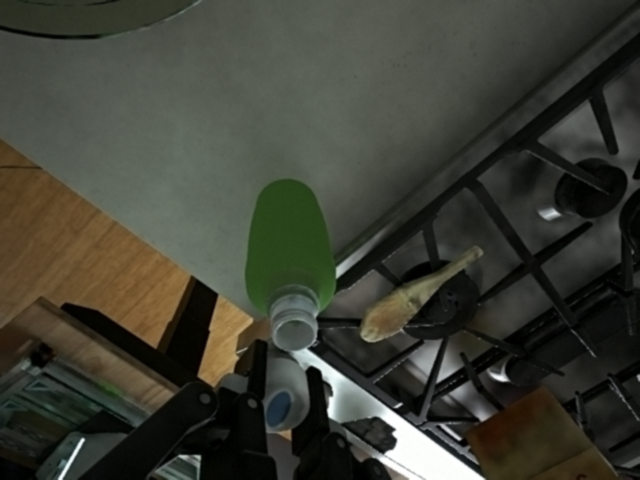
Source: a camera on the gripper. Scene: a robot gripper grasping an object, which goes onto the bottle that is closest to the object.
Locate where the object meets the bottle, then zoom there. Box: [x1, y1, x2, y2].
[170, 260, 350, 440]
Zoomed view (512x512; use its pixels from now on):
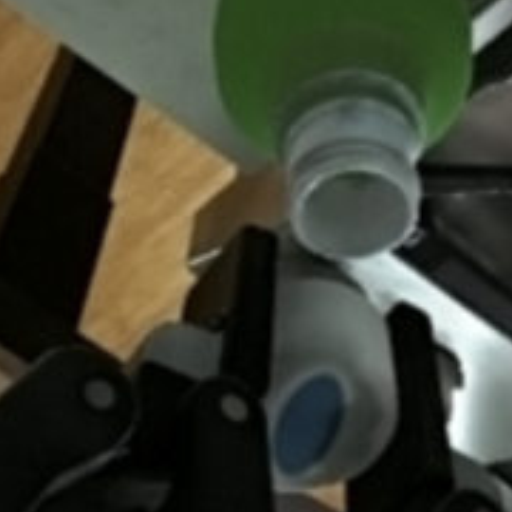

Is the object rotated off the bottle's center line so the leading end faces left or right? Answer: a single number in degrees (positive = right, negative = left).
-2.5

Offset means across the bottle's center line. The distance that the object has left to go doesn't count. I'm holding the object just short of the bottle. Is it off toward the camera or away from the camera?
It's off away from the camera.

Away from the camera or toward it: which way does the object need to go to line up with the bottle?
toward
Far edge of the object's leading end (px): (307, 416)
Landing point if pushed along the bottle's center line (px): (306, 240)

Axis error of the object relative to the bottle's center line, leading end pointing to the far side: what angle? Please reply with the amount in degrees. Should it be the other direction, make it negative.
8.0

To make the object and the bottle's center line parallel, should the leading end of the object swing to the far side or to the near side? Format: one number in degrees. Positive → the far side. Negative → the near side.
-8.0
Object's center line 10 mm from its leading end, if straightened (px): (304, 398)
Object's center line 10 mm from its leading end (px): (306, 392)
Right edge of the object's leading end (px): (389, 341)
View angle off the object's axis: 41.5°
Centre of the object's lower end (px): (304, 349)
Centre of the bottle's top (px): (354, 214)

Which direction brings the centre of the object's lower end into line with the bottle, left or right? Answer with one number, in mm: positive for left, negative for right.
-9.7

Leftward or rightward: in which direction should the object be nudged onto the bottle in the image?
Rightward
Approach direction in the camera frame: [-0.10, -0.45, 0.89]
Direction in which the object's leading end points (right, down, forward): [-0.15, -0.32, 0.94]
